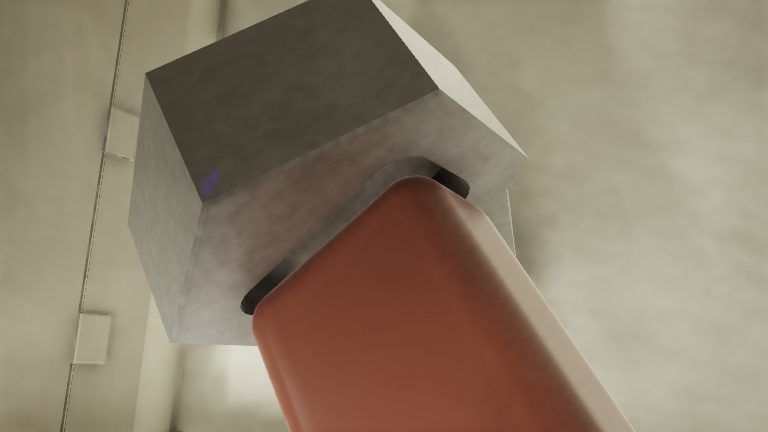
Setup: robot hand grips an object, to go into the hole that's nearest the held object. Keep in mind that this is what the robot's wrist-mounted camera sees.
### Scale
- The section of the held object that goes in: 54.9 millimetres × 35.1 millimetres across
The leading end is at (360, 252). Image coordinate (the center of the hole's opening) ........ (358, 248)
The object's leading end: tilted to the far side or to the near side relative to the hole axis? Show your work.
If it were straight, the object would be seen about 63° from end-on
It's seen about 60° from end-on
Its rear end leans 63 - 60 = 3° to the near side, so its leading end points to the far side
Answer: Far side
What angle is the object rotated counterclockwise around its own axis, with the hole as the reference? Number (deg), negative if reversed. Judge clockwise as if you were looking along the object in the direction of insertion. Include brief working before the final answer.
Across its leading end, its midline runs from (290, 312) to (436, 186)
Matched to the hole, that would run from (291, 312) to (436, 185)
So it's rolled about 1° clockwise
Answer: -1
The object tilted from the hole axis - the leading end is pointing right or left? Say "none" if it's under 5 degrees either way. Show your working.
Leading end at (360, 252)
30 mm back along its center line: (417, 362)
If it were straight, that would be at (423, 362)
The difference has a component of 4.5 px left
At about 4.79 px/mm, that's 4.5 / 4.79 = 0.9 mm
Its rear end leans asin(0.9 / 30) = 2° that way, so its leading end points right
Answer: none
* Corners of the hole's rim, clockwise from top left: (225, 312), (405, 146), (480, 188), (323, 322)
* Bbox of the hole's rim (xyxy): [225, 146, 480, 322]
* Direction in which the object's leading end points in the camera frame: [-0.42, -0.73, 0.53]
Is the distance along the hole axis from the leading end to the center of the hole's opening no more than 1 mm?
Yes
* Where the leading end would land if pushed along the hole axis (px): (358, 249)
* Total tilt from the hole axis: 4 degrees
